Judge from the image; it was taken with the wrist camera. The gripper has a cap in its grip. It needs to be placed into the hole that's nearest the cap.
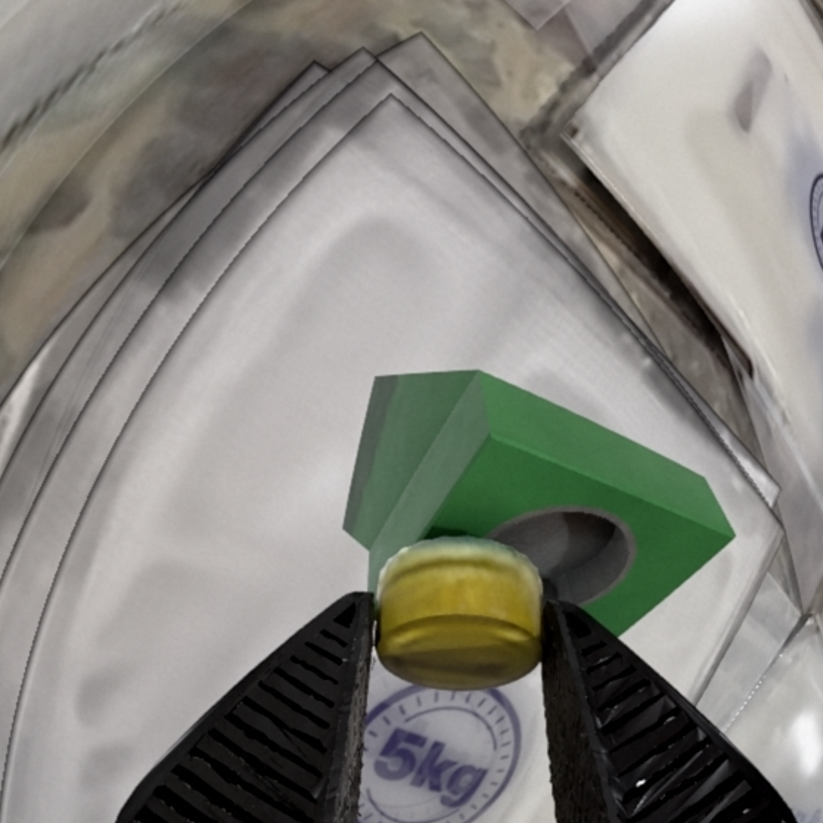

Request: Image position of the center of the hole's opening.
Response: (552,567)
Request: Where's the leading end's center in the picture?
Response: (459,588)
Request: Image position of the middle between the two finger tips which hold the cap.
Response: (460,604)
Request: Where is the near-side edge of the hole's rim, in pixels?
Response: (549,512)
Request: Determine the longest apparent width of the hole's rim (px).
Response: 160 px
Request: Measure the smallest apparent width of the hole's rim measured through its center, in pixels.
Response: 97 px
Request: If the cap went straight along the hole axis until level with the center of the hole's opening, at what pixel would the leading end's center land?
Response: (458,574)
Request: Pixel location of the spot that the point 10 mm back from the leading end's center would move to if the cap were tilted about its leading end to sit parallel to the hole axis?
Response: (464,638)
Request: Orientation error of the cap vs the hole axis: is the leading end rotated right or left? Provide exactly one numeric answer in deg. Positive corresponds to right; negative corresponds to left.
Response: 5.0
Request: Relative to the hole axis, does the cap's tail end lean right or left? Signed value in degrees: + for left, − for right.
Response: 5.0
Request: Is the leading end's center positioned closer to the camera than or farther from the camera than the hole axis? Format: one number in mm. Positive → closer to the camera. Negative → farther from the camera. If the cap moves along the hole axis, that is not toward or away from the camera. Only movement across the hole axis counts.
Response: 2.6
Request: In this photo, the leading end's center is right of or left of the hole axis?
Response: Left
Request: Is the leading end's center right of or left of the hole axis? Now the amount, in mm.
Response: Left, 16.8 mm
